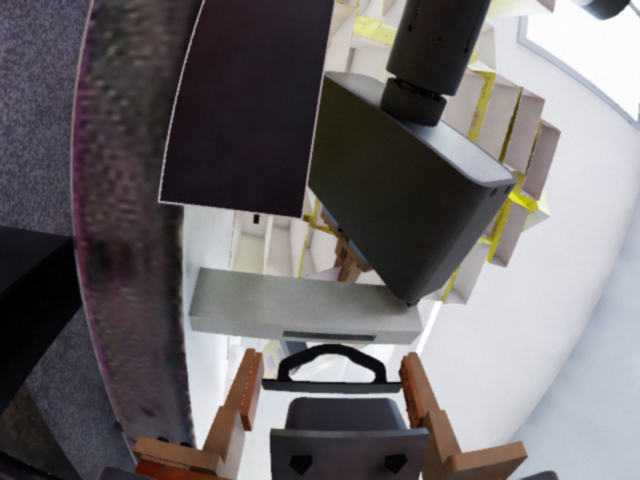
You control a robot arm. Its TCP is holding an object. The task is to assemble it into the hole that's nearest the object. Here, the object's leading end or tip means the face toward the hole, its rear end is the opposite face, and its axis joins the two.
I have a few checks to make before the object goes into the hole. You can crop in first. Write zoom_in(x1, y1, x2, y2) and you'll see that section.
zoom_in(220, 250, 430, 460)
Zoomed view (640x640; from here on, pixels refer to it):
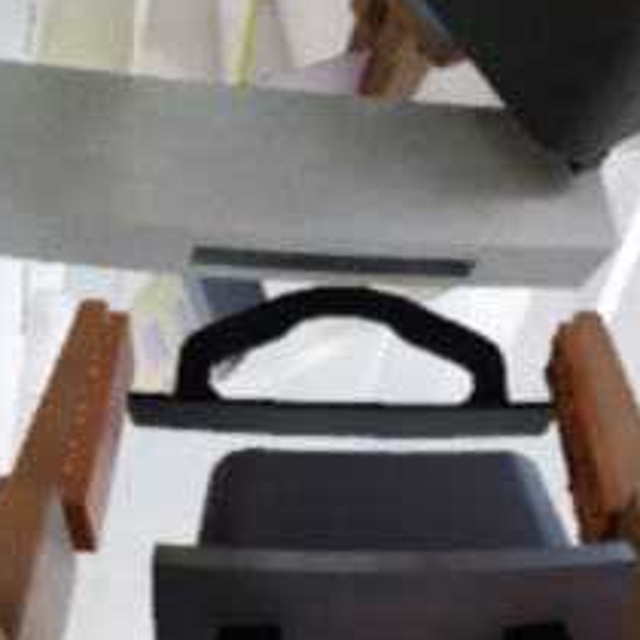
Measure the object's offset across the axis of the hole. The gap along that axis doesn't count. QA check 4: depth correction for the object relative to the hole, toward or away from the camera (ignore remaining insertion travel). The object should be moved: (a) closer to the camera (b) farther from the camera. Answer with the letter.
b
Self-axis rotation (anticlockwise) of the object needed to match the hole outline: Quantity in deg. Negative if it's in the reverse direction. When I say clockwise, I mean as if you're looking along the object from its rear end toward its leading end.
-11
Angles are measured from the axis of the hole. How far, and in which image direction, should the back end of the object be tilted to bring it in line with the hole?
4° to the right
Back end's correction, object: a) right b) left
a
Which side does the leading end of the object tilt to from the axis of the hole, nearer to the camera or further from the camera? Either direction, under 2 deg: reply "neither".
further
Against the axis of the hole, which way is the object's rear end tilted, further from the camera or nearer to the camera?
nearer
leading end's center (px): (343, 288)
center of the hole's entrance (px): (338, 264)
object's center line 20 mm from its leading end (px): (342, 396)
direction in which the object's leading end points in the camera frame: [0.03, -0.60, 0.80]
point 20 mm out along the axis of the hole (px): (345, 359)
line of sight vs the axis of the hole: 62 deg
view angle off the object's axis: 56 deg
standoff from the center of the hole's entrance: 17.3 mm
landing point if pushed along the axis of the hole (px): (335, 199)
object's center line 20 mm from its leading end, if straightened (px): (352, 402)
